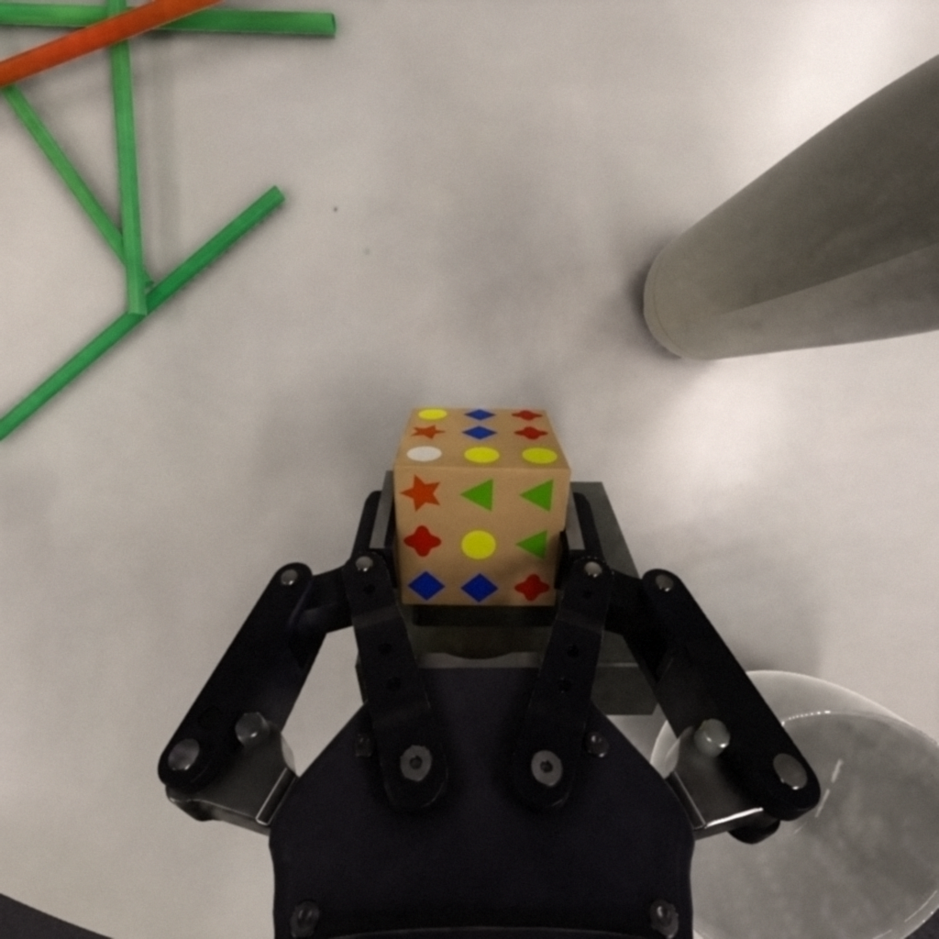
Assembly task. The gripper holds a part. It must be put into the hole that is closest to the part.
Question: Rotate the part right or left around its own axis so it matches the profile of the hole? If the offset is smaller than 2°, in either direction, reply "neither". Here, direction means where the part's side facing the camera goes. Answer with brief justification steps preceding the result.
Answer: Across its leading end, its midline runs from (410,560) to (544,560)
Matched to the hole, that would run from (410,560) to (544,559)
So it's rolled about 1° left
Final answer: neither
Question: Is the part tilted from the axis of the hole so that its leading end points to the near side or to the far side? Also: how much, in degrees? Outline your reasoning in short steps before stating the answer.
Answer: Leading end at (477,560)
50 mm back along its center line: (478,444)
If it were straight, that would be at (482,455)
The difference has a component of 12.3 px to the far side
At about 1.6 px/mm, that's 12.3 / 1.6 = 7.7 mm
Its back end leans asin(7.7 / 50) = 9° that way, so its leading end points to the near side
Final answer: 9° to the near side
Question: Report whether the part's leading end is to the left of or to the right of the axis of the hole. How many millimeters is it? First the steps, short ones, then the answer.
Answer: Leading end at (477,560), hole at (484,568)
Gap along the axis ≈ 7.7 mm
Pushed straight in, it lands at (477,573)
Its miss has a component of 7.2 px left
Scale that way ≈ 2.45 px/mm
Offset = 7.2 / 2.45 = 2.9 mm
Final answer: 2.9 mm left
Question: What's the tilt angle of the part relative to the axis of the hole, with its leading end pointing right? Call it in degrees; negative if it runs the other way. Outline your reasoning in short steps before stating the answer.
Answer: Leading end at (477,560)
50 mm back along its center line: (478,444)
If it were straight, that would be at (482,455)
The difference has a component of 4.1 px left
At about 2.92 px/mm, that's 4.1 / 2.92 = 1.4 mm
Its back end leans asin(1.4 / 50) = 2° that way, so its leading end points right
Final answer: 2
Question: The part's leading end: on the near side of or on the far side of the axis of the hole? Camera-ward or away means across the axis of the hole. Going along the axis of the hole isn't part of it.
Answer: Near side
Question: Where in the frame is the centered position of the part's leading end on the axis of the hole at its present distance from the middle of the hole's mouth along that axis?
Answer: (485,555)
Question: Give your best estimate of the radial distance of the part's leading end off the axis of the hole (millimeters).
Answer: 4.1
